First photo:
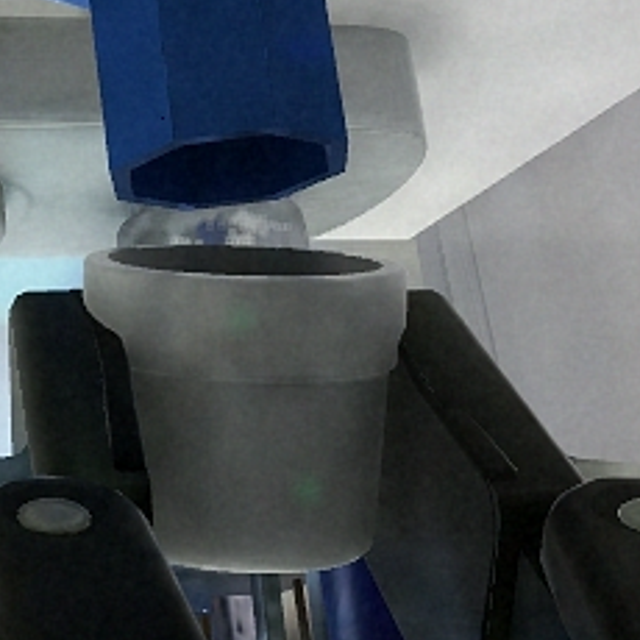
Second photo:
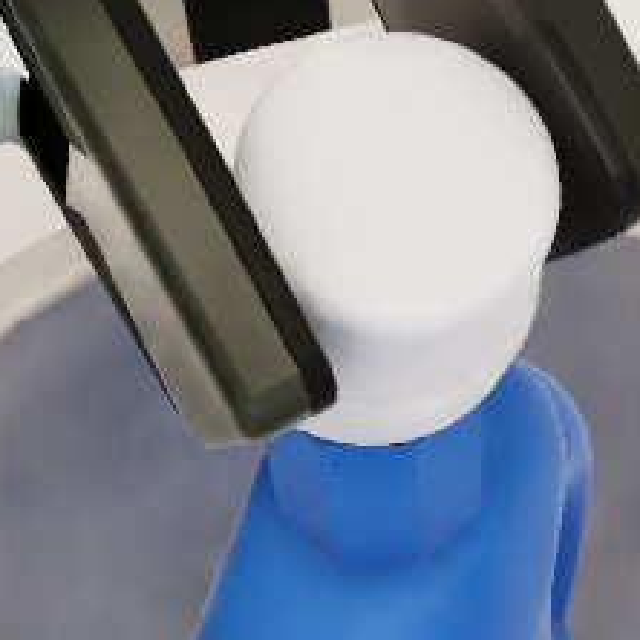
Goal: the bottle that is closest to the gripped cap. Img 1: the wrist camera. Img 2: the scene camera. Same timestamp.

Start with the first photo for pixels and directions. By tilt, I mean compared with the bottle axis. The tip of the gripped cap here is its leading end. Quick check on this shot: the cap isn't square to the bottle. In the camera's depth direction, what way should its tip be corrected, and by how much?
Away from the camera, 22°

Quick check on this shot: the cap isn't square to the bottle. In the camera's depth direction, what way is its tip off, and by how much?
Toward the camera, 22°

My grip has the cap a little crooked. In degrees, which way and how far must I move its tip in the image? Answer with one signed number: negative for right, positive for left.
10°

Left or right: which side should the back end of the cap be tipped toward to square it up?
Right

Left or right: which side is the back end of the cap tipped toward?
Left
